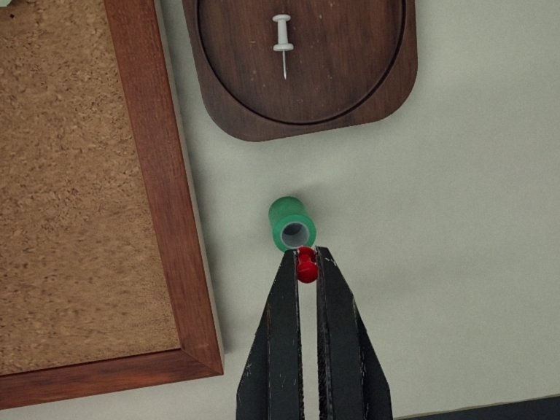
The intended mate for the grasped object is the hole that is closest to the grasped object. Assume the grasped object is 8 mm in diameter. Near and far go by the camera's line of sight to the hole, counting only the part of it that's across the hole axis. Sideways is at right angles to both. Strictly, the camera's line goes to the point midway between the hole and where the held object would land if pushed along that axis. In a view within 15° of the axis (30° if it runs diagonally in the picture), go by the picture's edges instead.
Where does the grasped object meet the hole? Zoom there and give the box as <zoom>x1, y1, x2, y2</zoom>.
<zoom>210, 140, 370, 300</zoom>
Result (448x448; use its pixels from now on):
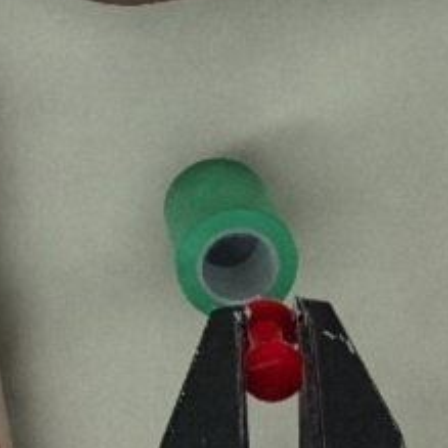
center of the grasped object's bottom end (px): (256, 293)
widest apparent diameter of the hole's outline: 73 px
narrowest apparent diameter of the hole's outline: 67 px
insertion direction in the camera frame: [-0.10, -0.30, 0.95]
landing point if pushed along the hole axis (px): (227, 219)
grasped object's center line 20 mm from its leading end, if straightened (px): (284, 364)

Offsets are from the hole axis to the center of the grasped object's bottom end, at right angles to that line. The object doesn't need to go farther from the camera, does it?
Yes, it does.

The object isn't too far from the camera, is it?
No, it isn't.

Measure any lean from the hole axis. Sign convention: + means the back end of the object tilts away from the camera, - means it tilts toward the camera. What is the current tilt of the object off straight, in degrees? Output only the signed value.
-3

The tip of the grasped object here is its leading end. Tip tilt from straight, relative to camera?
3° away from the camera.

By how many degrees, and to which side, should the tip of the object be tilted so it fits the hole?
4° to the left

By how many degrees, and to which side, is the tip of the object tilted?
4° to the right
